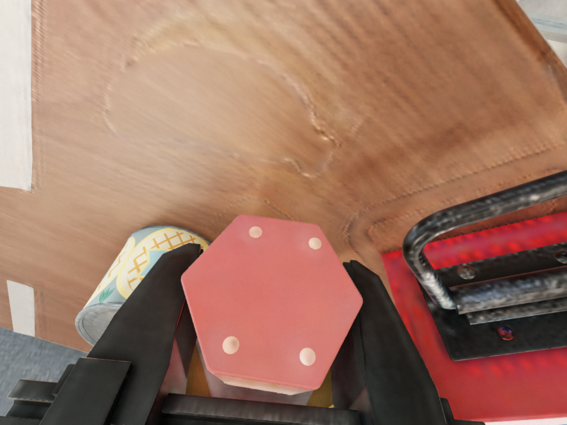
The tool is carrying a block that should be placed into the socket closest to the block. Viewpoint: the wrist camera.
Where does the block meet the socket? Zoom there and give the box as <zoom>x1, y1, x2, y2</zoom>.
<zoom>110, 175, 360, 425</zoom>
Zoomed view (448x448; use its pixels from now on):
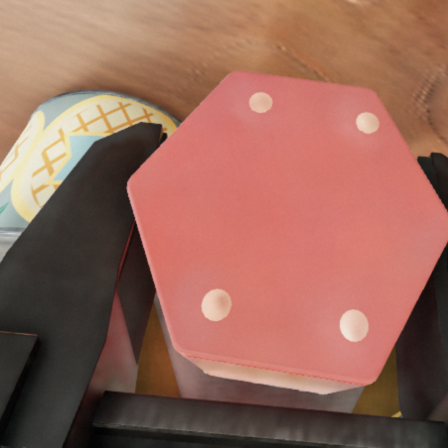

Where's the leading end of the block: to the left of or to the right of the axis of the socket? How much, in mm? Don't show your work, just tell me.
0.1 mm right

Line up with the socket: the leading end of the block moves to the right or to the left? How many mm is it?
0.1 mm left

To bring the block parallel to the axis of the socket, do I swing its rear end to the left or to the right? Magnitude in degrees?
1 degree right

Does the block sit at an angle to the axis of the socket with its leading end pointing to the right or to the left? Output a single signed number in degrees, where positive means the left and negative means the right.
-1

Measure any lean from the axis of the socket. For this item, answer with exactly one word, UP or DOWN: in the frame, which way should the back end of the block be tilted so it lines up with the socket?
UP

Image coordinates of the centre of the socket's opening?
(278, 273)

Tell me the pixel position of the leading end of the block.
(280, 272)

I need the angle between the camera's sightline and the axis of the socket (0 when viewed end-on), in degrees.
15

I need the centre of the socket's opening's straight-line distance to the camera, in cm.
10.9 cm

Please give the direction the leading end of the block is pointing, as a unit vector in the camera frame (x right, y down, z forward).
[-0.09, 0.55, 0.83]

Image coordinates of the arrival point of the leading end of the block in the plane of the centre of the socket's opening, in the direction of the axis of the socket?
(279, 275)
